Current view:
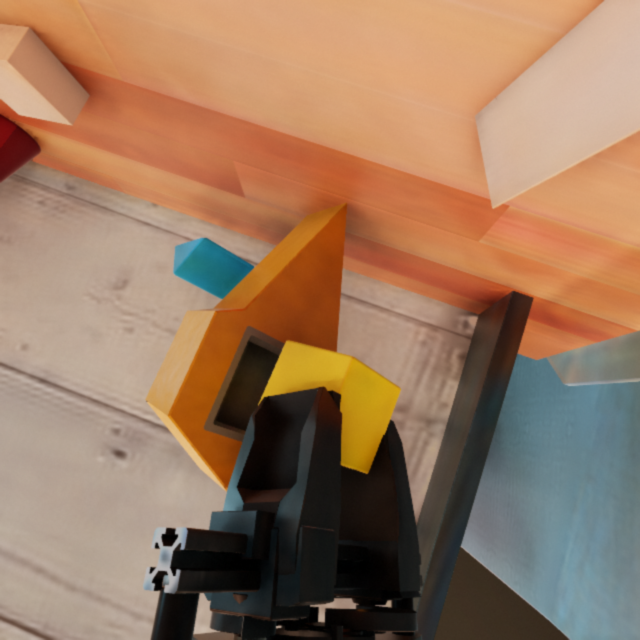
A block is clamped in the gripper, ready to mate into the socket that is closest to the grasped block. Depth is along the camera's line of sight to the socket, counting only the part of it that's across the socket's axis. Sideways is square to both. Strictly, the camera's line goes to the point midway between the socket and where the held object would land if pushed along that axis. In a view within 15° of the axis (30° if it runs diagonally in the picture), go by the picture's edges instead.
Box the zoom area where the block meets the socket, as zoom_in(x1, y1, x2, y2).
zoom_in(170, 290, 420, 540)
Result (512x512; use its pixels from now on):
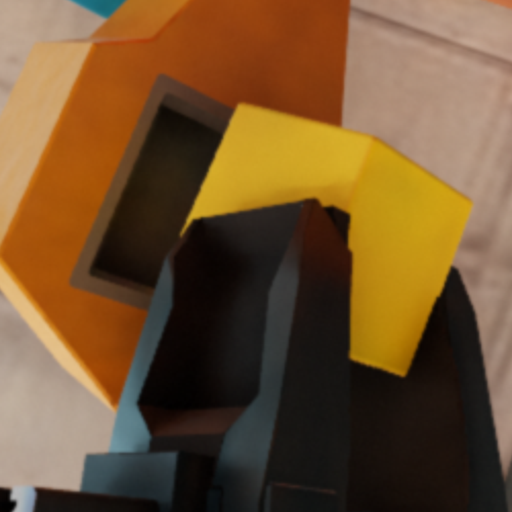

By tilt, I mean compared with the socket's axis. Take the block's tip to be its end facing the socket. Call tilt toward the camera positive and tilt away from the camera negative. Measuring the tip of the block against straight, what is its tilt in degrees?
+12°

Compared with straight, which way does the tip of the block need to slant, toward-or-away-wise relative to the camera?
Away from the camera

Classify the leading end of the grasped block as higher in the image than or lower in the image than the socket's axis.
higher

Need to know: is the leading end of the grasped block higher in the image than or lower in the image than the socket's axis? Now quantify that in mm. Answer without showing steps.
2.8 mm higher

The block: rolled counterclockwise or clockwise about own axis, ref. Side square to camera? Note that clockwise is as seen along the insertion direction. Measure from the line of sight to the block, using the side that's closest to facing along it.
clockwise

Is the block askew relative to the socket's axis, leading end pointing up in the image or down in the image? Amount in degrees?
2 degrees up

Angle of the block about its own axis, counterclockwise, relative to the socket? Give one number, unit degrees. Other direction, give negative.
-1

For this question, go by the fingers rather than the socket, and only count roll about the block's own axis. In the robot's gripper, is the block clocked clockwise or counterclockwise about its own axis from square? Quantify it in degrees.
0 degrees
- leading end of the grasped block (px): (259, 213)
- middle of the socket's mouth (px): (206, 213)
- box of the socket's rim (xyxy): [87, 91, 307, 327]
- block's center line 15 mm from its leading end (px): (324, 237)
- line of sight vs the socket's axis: 31 degrees
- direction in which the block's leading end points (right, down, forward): [-0.71, -0.13, 0.69]

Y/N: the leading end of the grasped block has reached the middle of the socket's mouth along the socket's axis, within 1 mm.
no
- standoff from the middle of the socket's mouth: 17.0 mm
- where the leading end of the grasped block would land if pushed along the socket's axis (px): (209, 197)
